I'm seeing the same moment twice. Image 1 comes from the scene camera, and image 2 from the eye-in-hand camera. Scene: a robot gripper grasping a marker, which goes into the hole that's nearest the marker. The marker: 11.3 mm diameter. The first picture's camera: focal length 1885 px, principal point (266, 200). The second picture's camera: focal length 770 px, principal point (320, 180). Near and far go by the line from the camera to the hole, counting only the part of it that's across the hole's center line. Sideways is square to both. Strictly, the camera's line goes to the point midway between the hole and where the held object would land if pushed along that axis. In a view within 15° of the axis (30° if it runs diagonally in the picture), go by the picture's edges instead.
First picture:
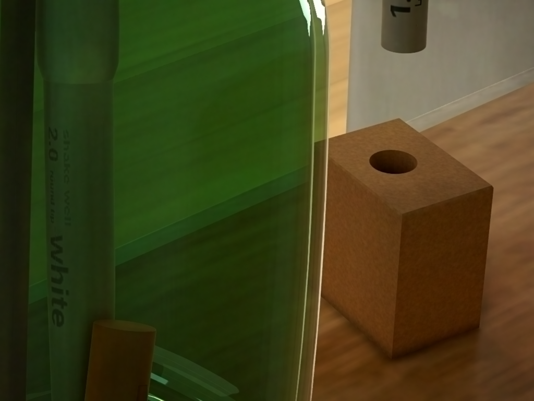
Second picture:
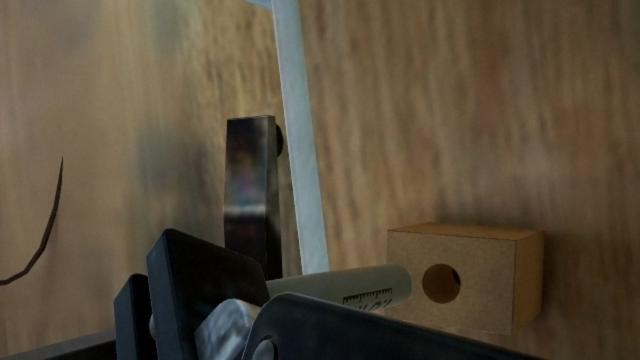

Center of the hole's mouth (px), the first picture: (393, 161)
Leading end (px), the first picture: (403, 45)
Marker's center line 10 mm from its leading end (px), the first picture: (405, 6)
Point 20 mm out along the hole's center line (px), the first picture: (398, 90)
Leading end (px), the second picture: (393, 284)
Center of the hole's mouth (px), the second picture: (441, 283)
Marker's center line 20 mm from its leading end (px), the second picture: (356, 290)
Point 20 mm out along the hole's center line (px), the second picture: (418, 293)
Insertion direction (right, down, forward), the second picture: [0.45, -0.01, 0.89]
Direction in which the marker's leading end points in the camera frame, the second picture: [0.53, 0.03, 0.85]
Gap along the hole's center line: 30 mm
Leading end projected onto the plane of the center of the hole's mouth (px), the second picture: (429, 270)
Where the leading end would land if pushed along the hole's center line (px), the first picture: (395, 151)
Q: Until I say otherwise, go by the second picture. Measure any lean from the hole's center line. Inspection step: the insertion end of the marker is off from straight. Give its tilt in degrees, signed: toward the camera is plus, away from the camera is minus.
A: 4°
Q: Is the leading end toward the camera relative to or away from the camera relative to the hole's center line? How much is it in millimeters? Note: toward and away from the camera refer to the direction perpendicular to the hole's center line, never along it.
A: Away, 2 mm
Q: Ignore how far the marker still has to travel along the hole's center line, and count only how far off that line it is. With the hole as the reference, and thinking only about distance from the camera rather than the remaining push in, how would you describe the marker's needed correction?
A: Closer to the camera
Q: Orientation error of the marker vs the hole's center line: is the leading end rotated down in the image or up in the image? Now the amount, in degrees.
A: Down, 4 deg
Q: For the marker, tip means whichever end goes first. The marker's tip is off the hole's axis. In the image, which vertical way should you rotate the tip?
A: Up
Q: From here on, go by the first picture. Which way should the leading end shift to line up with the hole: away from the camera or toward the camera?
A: Toward
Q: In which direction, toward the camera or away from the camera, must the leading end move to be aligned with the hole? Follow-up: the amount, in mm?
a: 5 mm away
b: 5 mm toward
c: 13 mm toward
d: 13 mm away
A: b
